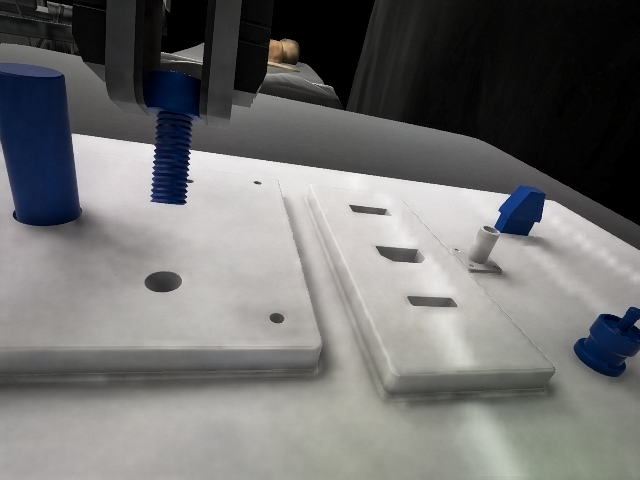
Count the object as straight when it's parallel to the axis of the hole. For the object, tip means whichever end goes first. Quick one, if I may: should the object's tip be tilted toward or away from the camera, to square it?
Away
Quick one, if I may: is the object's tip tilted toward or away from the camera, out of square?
Toward
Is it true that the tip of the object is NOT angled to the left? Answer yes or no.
no
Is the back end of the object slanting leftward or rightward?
It slants rightward.
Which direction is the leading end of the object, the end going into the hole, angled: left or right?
left
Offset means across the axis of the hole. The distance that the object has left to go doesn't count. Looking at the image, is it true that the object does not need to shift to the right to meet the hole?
Yes
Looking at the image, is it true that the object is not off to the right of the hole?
No
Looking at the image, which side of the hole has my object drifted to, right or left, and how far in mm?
Right, 1.0 mm
